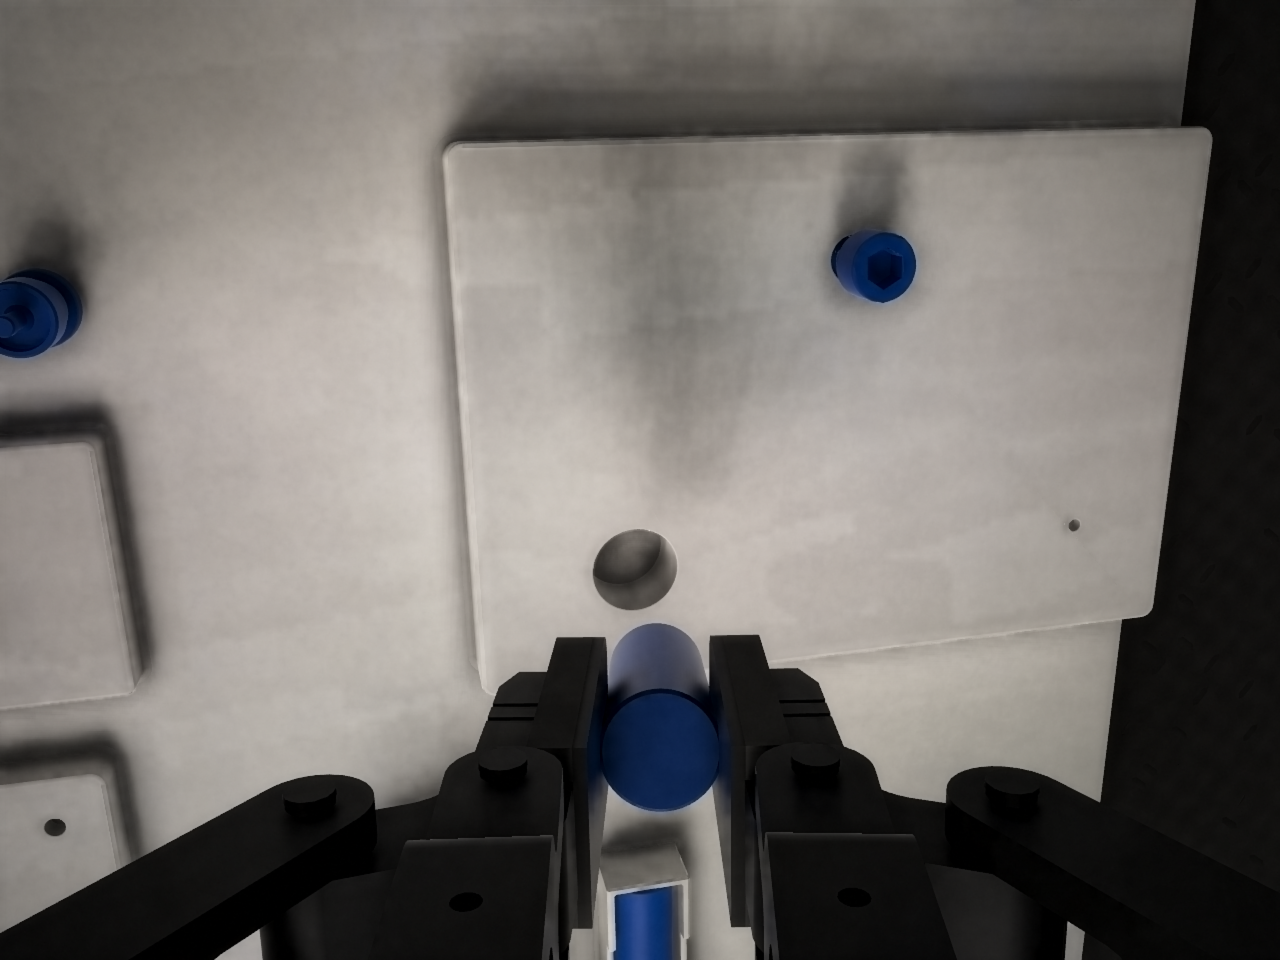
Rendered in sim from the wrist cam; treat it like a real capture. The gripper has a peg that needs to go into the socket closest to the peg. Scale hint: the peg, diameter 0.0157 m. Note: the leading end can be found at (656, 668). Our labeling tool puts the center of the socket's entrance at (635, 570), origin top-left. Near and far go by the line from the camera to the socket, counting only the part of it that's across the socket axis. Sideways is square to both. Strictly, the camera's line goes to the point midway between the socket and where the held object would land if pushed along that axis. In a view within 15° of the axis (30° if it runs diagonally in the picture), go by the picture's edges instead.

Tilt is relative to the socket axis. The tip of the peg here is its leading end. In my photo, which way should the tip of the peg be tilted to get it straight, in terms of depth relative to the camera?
Toward the camera
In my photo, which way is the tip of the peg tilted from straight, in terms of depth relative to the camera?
Away from the camera
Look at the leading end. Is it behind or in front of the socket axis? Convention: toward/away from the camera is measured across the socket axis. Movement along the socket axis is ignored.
behind
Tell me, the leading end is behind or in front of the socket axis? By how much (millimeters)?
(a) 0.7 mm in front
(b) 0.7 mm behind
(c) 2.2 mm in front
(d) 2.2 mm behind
d
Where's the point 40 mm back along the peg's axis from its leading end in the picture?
(659, 732)
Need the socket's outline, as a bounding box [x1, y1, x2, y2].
[593, 529, 676, 609]
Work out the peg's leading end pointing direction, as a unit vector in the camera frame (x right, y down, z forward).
[0.00, -0.04, 1.00]
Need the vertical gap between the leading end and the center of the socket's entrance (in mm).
33.7 mm
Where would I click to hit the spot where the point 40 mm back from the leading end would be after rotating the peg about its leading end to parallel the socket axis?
(725, 799)
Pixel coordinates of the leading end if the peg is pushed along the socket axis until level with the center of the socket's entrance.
(616, 592)
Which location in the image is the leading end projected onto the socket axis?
(678, 642)
